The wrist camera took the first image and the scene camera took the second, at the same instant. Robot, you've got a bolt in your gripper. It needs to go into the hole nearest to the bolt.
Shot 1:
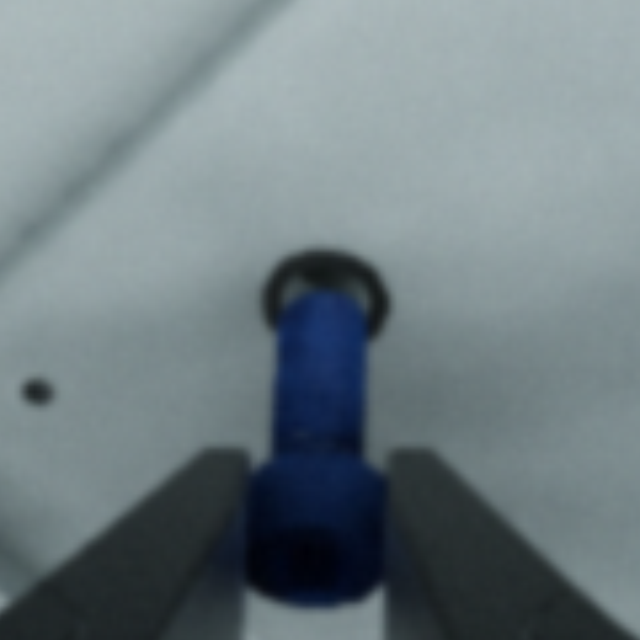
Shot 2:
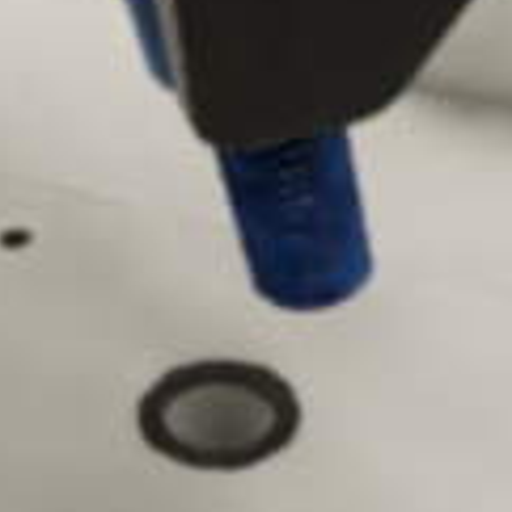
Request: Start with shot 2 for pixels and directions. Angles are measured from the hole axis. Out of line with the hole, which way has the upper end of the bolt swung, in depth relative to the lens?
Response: Toward the lens
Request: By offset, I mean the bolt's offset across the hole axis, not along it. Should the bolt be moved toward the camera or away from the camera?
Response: toward the camera
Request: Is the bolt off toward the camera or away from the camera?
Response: away from the camera
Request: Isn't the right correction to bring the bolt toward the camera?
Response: Yes
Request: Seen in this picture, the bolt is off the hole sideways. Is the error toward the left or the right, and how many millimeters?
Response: Toward the right, 6 mm
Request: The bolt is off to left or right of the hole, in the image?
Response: Right
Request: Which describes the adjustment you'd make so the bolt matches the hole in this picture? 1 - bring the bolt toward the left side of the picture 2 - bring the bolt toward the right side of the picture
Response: 1
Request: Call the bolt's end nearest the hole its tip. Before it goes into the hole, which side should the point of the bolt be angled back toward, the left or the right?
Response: It should be angled back toward the left.
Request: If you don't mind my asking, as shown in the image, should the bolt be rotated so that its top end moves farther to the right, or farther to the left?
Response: Its top end should move 13.4° farther to the right.
